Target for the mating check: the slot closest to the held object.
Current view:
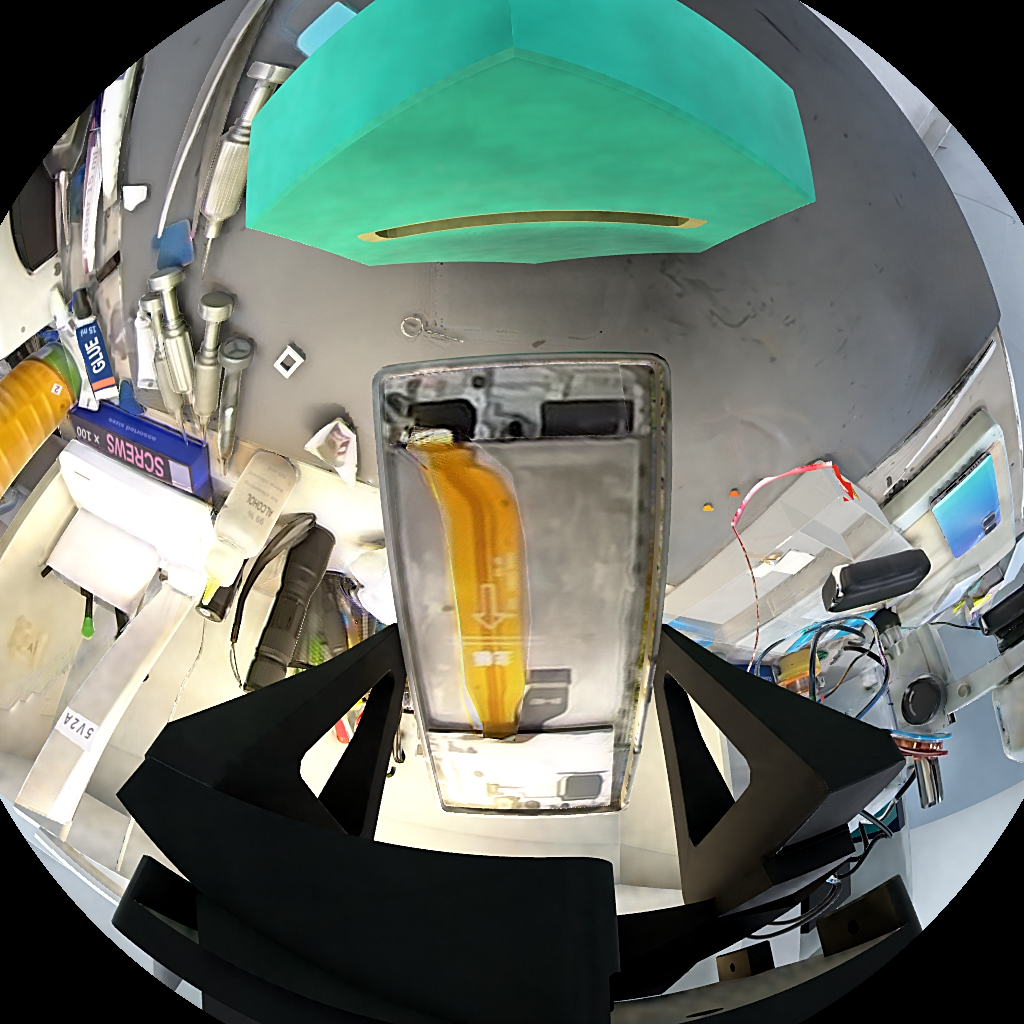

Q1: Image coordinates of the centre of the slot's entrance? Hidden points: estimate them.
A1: (531, 217)
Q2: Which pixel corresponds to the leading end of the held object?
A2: (518, 352)
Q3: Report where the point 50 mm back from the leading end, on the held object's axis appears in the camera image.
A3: (526, 551)
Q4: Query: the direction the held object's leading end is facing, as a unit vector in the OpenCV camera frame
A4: [-0.04, -0.97, -0.23]
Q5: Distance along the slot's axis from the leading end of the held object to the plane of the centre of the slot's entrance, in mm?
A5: 34.3 mm
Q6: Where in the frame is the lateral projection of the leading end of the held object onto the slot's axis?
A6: (538, 351)
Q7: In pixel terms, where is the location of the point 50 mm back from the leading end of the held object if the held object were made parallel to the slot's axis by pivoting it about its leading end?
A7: (527, 538)
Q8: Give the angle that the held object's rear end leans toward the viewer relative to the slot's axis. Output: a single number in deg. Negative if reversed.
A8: 10
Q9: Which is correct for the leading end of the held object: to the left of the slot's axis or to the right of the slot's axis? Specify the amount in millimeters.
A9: left, 4.7 mm
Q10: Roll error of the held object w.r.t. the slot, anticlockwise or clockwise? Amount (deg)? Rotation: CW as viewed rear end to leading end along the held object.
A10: clockwise, 1 degree
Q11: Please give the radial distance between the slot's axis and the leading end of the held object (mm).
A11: 4.7 mm
